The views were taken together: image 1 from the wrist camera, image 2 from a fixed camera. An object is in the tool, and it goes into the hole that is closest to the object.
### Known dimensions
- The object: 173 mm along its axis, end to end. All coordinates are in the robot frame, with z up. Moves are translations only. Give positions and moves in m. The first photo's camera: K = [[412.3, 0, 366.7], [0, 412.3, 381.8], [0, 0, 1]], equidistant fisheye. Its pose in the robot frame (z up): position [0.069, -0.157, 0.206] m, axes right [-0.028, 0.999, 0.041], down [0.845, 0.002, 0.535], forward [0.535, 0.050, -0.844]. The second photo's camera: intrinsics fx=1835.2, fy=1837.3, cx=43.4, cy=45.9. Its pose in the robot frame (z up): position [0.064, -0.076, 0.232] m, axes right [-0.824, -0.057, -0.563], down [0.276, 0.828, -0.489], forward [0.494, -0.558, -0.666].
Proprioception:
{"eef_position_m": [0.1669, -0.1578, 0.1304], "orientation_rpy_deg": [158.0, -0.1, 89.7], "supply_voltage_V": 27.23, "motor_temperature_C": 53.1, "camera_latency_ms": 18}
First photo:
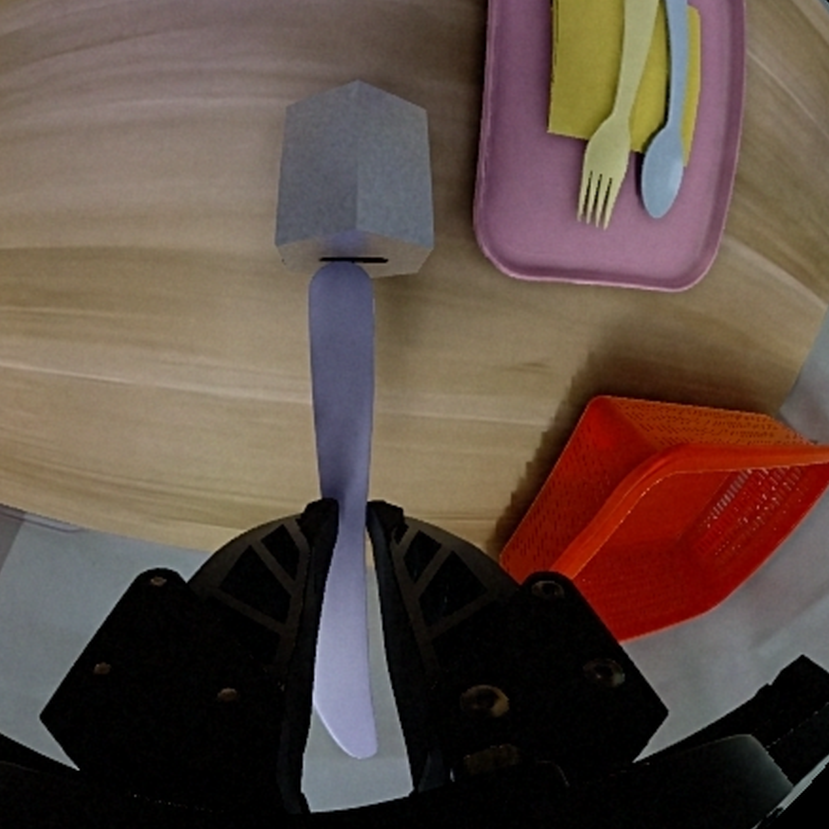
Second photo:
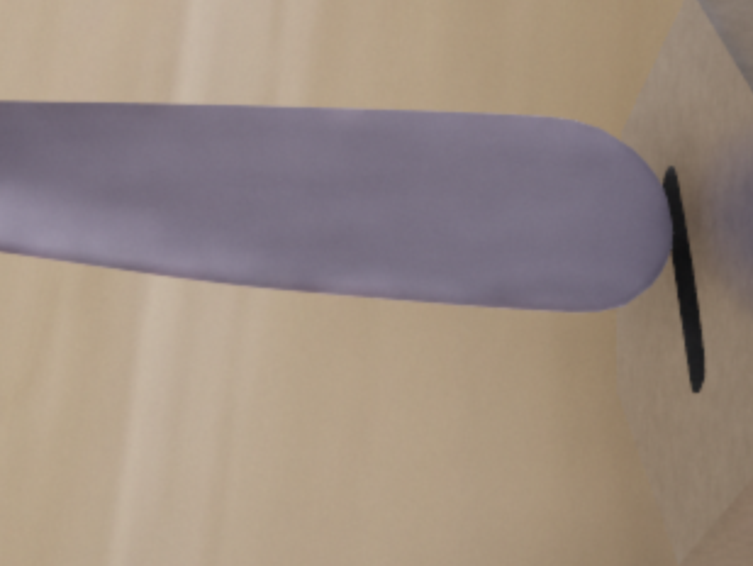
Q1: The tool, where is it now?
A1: [0.1669, -0.1578, 0.1304]
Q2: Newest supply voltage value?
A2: 27.23 V
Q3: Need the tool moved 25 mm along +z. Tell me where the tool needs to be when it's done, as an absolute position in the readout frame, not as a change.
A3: [0.1669, -0.1578, 0.1554]
